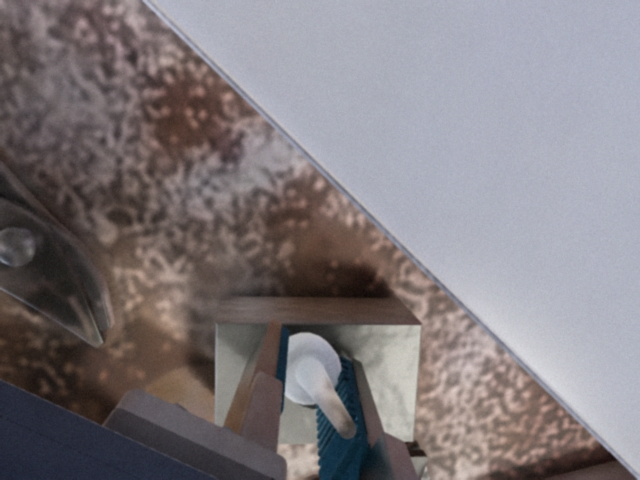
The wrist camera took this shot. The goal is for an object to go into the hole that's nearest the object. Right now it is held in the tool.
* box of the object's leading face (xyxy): [272, 332, 334, 394]
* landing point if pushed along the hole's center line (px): [303, 360]

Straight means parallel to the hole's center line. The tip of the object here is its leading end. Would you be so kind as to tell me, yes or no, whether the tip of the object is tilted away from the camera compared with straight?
Yes
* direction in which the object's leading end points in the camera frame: [-0.14, 0.06, 0.99]

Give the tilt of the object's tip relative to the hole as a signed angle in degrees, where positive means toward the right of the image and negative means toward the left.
-4.7°

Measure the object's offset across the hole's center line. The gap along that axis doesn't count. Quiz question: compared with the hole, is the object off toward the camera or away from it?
Toward it

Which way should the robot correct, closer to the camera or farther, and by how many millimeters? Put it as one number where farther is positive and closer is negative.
+6.4 mm
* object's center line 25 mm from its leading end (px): [314, 379]
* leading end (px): [303, 363]
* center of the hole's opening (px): [318, 376]
